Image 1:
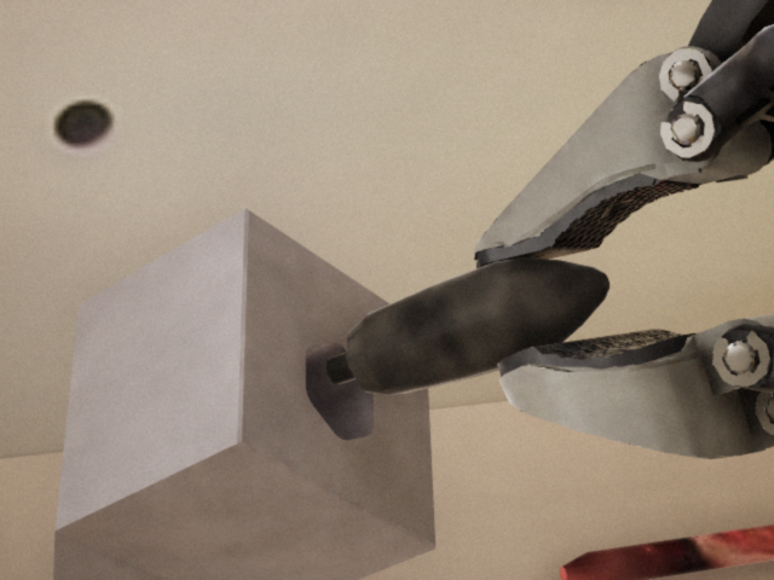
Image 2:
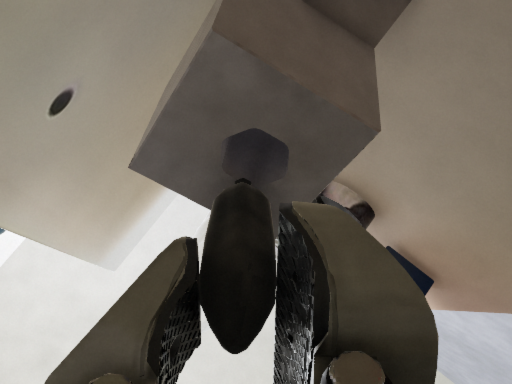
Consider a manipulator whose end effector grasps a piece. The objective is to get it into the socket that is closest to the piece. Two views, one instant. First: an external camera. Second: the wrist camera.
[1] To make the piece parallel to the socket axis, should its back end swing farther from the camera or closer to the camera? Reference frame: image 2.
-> Farther
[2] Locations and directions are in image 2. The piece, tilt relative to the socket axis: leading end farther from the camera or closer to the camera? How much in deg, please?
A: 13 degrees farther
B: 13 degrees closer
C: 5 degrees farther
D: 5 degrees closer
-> C
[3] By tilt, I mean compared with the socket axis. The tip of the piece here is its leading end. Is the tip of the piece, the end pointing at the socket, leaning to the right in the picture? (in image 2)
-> No
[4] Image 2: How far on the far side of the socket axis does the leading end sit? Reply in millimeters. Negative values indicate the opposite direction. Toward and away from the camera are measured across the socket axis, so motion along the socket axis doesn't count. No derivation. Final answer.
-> 6.9
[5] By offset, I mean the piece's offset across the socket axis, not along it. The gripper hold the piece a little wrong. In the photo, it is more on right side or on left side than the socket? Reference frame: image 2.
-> Left side
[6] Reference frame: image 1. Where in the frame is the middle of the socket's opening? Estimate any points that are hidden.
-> (340, 390)
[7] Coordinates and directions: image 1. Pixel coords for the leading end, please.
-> (334, 371)
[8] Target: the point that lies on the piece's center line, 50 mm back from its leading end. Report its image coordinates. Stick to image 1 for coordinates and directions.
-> (569, 293)
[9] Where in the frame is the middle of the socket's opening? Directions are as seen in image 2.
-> (254, 158)
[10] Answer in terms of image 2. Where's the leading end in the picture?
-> (243, 185)
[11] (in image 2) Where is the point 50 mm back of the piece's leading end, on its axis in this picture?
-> (236, 323)
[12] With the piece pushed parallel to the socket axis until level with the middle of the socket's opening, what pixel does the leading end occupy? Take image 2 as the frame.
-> (245, 175)
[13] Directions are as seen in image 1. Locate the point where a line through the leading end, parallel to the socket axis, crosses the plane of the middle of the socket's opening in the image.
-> (315, 380)
